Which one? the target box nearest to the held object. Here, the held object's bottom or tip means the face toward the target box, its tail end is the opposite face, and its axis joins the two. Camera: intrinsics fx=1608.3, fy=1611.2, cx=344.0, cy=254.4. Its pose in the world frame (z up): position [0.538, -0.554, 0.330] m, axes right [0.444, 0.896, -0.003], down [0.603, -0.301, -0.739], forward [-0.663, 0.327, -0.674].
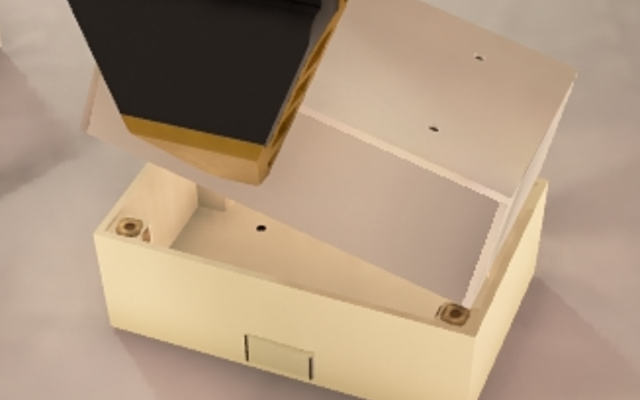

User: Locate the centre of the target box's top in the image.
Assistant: (325, 206)
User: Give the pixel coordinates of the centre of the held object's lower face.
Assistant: (319, 152)
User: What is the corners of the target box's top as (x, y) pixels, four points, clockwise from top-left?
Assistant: (198, 95), (549, 179), (475, 338), (92, 234)
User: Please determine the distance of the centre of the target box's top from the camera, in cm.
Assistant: 45.0 cm
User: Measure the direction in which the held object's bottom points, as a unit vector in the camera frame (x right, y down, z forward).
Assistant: [-0.25, 0.73, 0.64]
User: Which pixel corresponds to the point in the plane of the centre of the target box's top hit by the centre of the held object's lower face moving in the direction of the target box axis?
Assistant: (320, 213)
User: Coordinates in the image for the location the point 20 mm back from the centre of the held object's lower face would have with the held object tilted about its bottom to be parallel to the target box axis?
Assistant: (318, 92)
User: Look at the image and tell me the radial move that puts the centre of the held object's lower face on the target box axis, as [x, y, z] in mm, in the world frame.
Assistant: [-2.3, 2.4, 0.0]
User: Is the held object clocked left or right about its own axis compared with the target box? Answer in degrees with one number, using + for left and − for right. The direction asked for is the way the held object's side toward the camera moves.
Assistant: 0
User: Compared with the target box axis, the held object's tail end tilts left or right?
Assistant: right
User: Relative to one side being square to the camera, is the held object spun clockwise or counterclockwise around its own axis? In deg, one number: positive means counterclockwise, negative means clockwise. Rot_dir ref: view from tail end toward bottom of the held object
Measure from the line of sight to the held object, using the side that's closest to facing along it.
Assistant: -11
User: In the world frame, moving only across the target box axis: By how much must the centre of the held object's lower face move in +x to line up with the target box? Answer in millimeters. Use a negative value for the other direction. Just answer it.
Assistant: -2
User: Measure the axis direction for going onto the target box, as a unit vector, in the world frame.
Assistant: [0.00, 0.00, -1.00]
